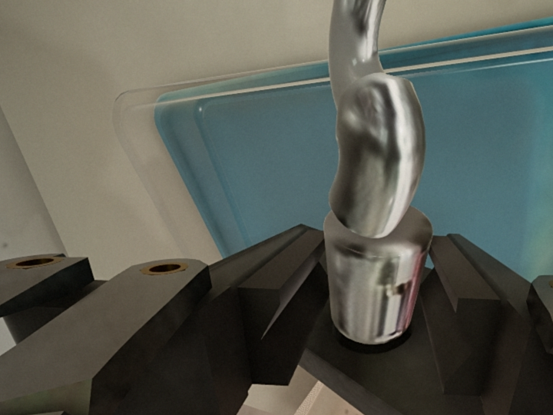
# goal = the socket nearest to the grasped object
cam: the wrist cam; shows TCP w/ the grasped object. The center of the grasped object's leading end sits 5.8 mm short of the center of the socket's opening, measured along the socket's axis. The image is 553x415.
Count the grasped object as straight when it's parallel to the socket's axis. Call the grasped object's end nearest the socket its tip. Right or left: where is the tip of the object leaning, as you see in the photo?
left

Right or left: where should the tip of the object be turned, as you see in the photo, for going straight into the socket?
right

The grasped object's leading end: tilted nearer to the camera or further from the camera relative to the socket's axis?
Further

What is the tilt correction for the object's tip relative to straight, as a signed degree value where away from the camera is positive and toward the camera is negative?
-10°

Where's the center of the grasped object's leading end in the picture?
(371, 312)

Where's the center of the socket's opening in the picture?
(373, 323)

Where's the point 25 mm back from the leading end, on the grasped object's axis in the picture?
(375, 262)

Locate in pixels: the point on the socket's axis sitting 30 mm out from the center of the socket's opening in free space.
(366, 257)

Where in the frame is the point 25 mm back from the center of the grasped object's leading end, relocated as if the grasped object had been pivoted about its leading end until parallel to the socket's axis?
(365, 255)

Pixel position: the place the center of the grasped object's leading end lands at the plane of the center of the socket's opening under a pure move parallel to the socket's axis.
(372, 323)
